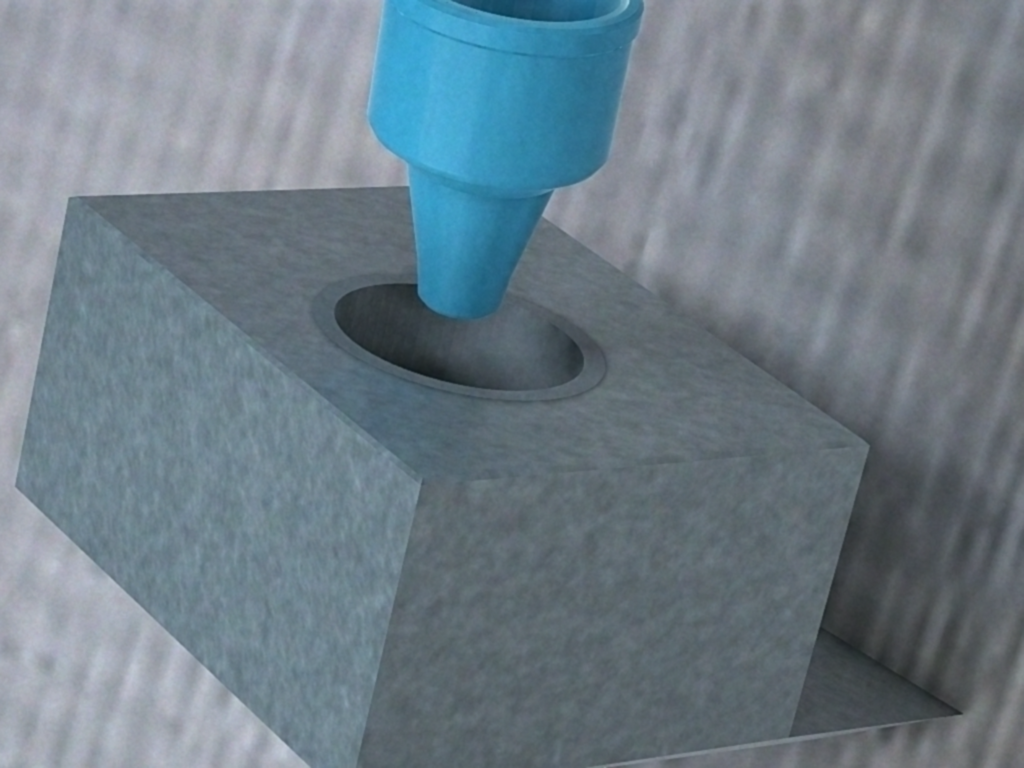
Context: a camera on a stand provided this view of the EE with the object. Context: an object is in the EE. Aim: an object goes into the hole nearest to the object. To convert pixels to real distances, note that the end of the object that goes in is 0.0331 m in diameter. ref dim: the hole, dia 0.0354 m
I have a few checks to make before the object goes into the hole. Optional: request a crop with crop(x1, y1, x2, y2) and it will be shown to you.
crop(190, 0, 720, 530)
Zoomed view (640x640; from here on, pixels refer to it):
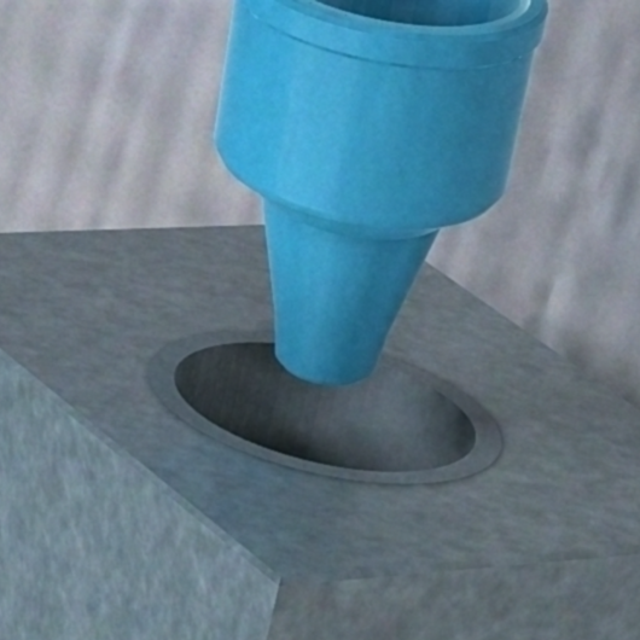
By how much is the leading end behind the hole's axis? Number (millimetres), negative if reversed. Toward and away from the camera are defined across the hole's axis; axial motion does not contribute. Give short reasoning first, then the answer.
Leading end at [323, 366], hole at [325, 405]
Gap along the axis ≈ 5.2 mm
Pushed straight in, it lands at [314, 408]
Its miss has a component of 5.1 px toward the viewer
Scale that way ≈ 3.18 px/mm
Offset = 5.1 / 3.18 = 1.6 mm
So: -1.6
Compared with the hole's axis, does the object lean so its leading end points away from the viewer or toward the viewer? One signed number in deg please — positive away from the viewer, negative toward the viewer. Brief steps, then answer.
Leading end at [323, 366]
30 mm back along its center line: [366, 124]
If it were straight, that would be at [380, 121]
The difference has a component of 5.4 px toward the viewer
At about 2.75 px/mm, that's 5.4 / 2.75 = 2.0 mm
Its tail end leans asin(2.0 / 30) = 4° that way, so its leading end points away from the viewer
So: +4
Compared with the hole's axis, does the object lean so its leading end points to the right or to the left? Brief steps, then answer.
Leading end at [323, 366]
30 mm back along its center line: [366, 124]
If it were straight, that would be at [380, 121]
The difference has a component of 12.4 px to the left
At about 8.99 px/mm, that's 12.4 / 8.99 = 1.4 mm
Its tail end leans asin(1.4 / 30) = 3° that way, so its leading end points to the right
So: Right
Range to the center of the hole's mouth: 52.8 cm
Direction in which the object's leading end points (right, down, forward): [-0.16, 0.89, 0.43]
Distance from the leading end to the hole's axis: 2.0 mm
